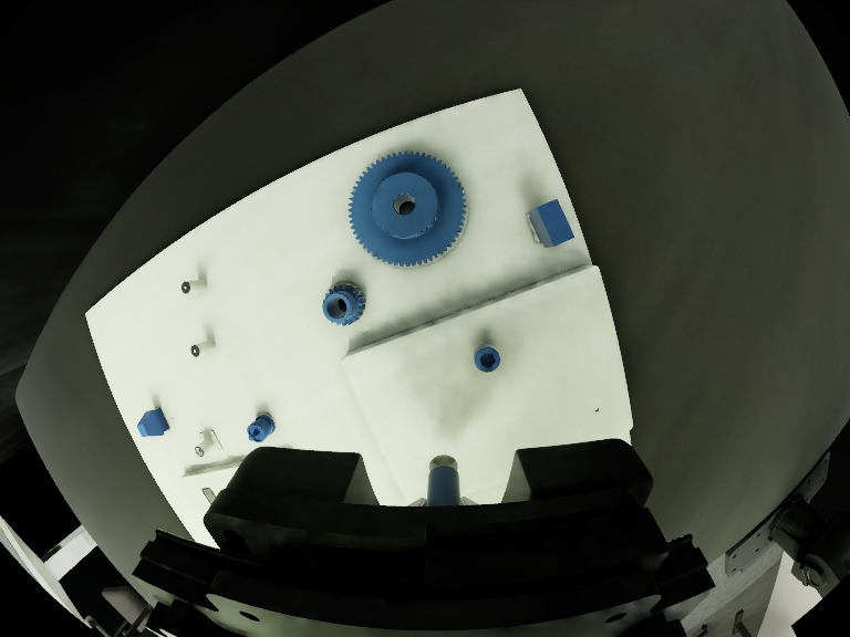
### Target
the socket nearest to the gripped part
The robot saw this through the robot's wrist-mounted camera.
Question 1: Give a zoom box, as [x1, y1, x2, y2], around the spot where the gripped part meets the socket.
[390, 380, 530, 520]
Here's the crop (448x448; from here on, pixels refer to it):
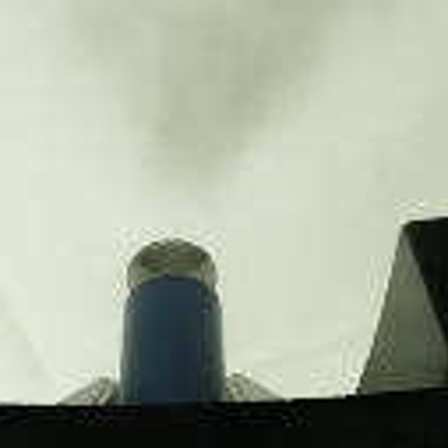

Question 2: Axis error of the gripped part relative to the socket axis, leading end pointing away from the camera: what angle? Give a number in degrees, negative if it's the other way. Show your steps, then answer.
Leading end at (172, 310)
20 mm back along its center line: (172, 396)
If it were straight, that would be at (172, 385)
The difference has a component of 11.7 px away from the camera
At about 5.15 px/mm, that's 11.7 / 5.15 = 2.3 mm
Its rear end leans asin(2.3 / 20) = 7° that way, so its leading end points towards the camera
=> -7

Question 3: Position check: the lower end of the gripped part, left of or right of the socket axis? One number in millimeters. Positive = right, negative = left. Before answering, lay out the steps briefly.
Leading end at (172, 310), socket at (172, 278)
Gap along the axis ≈ 24.3 mm
Pushed straight in, it lands at (172, 234)
Its miss has a component of 0.3 px right
Scale that way ≈ 5.49 px/mm
Offset = 0.3 / 5.49 = 0.1 mm
=> 0.1

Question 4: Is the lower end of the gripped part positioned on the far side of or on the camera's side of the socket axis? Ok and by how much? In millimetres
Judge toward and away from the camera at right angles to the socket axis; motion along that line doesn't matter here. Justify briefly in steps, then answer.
Leading end at (172, 310), socket at (172, 278)
Gap along the axis ≈ 24.3 mm
Pushed straight in, it lands at (172, 234)
Its miss has a component of 43.1 px towards the camera
Scale that way ≈ 4.57 px/mm
Offset = 43.1 / 4.57 = 9.4 mm
=> Camera's side, 9.4 mm
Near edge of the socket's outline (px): (171, 239)
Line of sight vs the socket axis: 33 degrees
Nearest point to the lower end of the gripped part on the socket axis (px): (172, 355)
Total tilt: 7 degrees
